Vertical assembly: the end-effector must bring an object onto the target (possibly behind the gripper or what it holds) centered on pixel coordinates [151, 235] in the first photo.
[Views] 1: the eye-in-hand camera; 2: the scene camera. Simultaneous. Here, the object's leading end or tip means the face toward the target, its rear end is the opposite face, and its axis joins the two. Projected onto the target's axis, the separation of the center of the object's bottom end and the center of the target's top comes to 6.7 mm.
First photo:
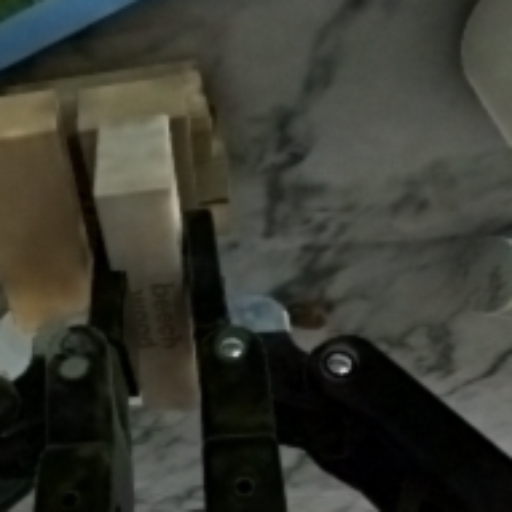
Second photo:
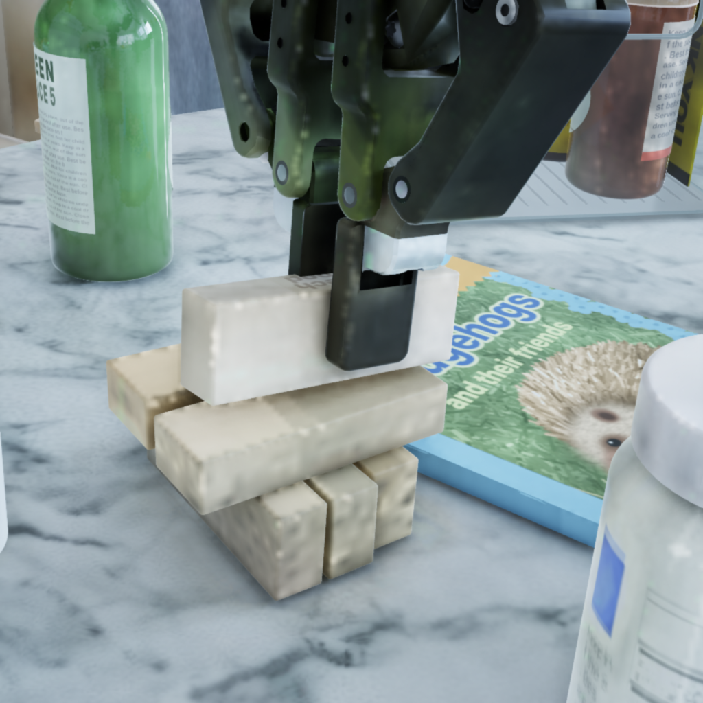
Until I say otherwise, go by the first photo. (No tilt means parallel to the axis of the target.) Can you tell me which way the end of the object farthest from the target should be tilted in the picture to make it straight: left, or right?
Right

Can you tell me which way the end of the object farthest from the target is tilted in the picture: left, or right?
Left

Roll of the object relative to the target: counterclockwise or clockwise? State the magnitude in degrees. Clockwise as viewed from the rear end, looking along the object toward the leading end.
1 degree counterclockwise

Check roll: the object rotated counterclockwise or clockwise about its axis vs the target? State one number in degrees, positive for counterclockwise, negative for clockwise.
1

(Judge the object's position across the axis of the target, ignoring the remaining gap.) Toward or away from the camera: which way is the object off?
Toward the camera

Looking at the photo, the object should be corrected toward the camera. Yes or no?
No

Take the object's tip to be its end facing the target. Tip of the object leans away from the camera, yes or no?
Yes

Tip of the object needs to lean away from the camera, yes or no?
No

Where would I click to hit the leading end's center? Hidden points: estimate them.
x=153, y=242

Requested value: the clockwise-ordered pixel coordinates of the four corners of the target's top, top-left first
x=74, y=130, x=189, y=112, x=208, y=312, x=123, y=325

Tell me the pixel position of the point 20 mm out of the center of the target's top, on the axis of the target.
x=160, y=295

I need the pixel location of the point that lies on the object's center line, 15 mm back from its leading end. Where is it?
x=154, y=285

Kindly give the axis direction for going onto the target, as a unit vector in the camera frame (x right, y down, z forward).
[-0.10, -0.76, 0.64]

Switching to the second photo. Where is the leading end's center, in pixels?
x=322, y=372

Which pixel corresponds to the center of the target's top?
x=306, y=398

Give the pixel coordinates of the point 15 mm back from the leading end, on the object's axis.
x=326, y=316

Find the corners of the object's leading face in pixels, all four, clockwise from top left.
x=179, y=385, x=415, y=342, x=450, y=360, x=210, y=407

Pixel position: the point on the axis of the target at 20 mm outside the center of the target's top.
x=308, y=329

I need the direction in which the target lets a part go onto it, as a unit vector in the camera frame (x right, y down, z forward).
[-0.05, 0.88, 0.47]

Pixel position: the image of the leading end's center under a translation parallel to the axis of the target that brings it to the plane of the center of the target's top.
x=321, y=394

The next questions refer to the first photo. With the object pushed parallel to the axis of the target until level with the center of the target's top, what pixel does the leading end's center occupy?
x=151, y=223
